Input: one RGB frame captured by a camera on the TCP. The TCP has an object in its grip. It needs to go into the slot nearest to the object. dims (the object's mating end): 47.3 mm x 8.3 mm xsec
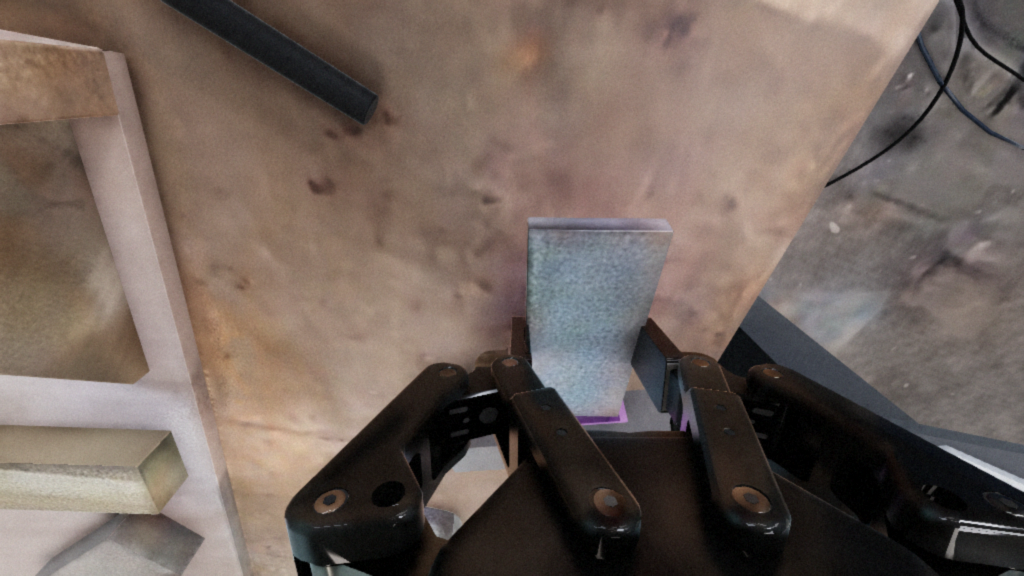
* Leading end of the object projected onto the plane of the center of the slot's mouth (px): x=569, y=414
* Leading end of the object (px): x=569, y=409
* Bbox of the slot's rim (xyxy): [520, 400, 620, 427]
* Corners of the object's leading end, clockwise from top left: x=523, y=402, x=614, y=402, x=618, y=416, x=523, y=416
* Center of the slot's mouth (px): x=569, y=413
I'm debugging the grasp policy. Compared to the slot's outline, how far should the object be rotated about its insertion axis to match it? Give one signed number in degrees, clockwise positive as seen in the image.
-2.5°
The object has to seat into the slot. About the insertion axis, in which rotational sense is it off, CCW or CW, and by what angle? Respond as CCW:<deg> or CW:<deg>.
CW:2.5
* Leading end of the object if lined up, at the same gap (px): x=570, y=409
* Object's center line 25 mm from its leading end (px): x=575, y=379
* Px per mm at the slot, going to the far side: 1.9
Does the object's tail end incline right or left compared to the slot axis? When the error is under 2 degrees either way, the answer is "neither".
neither
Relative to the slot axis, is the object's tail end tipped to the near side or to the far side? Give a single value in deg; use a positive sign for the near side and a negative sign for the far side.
-11.5
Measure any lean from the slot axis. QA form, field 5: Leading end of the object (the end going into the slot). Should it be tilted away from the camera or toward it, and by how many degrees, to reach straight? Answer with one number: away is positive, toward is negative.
11.5°
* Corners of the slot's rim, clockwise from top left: x=520, y=406, x=615, y=400, x=620, y=421, x=522, y=427
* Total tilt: 11.6 degrees
